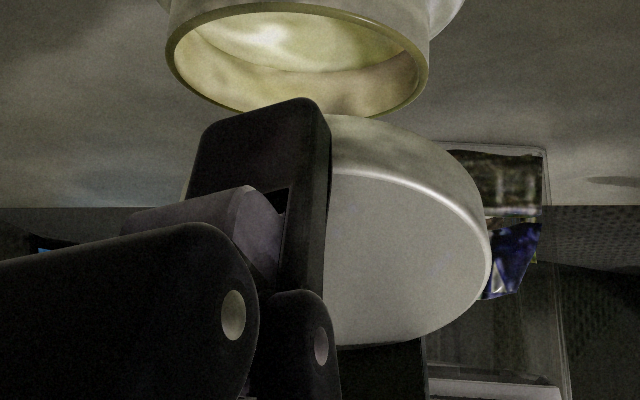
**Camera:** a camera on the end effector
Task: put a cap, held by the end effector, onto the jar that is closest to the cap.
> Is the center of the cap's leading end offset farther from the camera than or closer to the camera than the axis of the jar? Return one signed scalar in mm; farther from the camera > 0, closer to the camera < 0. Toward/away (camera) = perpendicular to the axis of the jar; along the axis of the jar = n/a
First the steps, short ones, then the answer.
Leading end at (330, 228), jar at (297, 79)
Gap along the axis ≈ 34.2 mm
Pushed straight on, it lands at (339, 81)
Its miss has a component of 1.1 px closer to the camera
Scale that way ≈ 1.89 px/mm
Offset = 1.1 / 1.89 = 0.6 mm
So: -0.6
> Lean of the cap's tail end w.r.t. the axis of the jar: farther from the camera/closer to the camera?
closer
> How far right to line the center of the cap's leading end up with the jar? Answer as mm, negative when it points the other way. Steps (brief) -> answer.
Leading end at (330, 228), jar at (297, 79)
Gap along the axis ≈ 34.2 mm
Pushed straight on, it lands at (339, 81)
Its miss has a component of 42.0 px right
Scale that way ≈ 4.37 px/mm
Offset = 42.0 / 4.37 = 9.6 mm
So: -9.6
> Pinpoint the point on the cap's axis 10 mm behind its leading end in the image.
(328, 266)
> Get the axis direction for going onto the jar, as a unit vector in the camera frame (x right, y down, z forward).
[0.06, -0.97, 0.23]
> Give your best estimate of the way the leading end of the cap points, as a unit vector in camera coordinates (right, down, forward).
[0.04, -0.75, 0.66]
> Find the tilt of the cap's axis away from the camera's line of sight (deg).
52 deg
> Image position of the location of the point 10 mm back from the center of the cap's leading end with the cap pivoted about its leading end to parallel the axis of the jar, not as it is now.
(327, 274)
